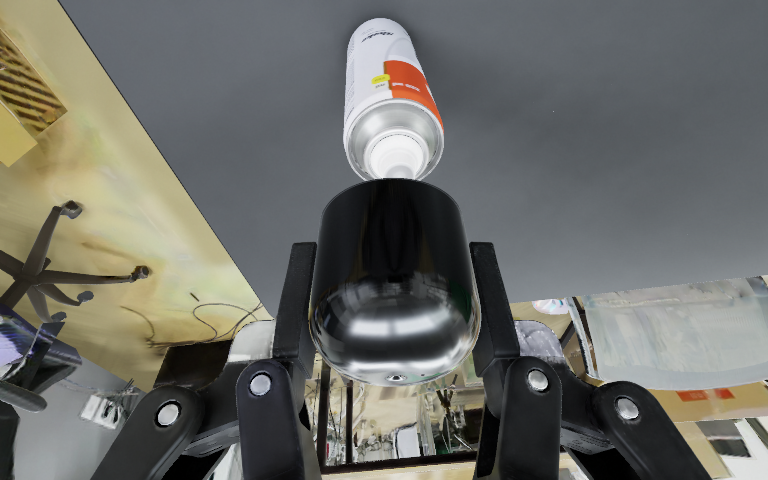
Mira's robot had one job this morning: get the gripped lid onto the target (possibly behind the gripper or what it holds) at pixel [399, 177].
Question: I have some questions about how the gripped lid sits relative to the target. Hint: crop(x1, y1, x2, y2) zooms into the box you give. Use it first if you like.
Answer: crop(290, 90, 580, 380)
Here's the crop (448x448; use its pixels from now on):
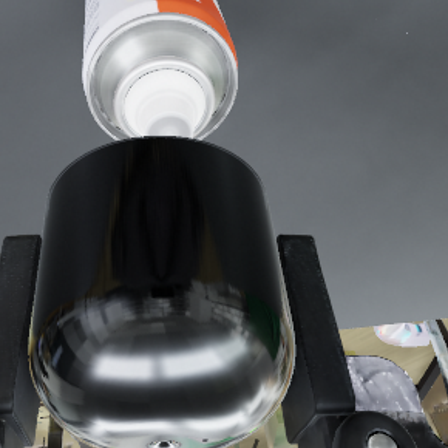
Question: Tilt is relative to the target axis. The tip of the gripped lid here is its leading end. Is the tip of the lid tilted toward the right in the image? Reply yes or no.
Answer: yes
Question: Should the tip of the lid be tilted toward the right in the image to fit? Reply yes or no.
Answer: no
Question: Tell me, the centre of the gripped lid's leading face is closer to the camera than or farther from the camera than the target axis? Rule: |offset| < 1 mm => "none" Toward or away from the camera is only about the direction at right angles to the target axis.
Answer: closer
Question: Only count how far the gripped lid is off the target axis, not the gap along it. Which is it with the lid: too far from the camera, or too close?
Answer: Too close to the camera, 4 mm.
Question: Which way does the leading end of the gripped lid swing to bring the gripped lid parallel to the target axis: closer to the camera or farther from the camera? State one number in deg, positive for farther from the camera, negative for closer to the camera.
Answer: 6
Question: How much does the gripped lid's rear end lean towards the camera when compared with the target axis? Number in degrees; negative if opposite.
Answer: -6
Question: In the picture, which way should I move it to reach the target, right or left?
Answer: right
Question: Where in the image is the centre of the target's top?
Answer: (169, 134)
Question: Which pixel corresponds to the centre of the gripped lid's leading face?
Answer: (156, 217)
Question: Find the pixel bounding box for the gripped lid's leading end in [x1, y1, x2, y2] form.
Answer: [46, 134, 267, 275]
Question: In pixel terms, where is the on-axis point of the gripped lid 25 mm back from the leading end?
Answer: (159, 309)
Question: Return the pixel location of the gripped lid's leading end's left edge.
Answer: (49, 226)
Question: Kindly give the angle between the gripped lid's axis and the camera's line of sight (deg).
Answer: 51
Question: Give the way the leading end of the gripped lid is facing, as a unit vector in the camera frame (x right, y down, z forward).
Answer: [-0.01, -0.80, 0.60]
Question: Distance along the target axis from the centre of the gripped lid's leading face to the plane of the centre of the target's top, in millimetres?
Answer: 38 mm
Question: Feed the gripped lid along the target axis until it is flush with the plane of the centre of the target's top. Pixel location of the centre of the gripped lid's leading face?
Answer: (146, 126)
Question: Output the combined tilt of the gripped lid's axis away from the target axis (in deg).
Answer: 7
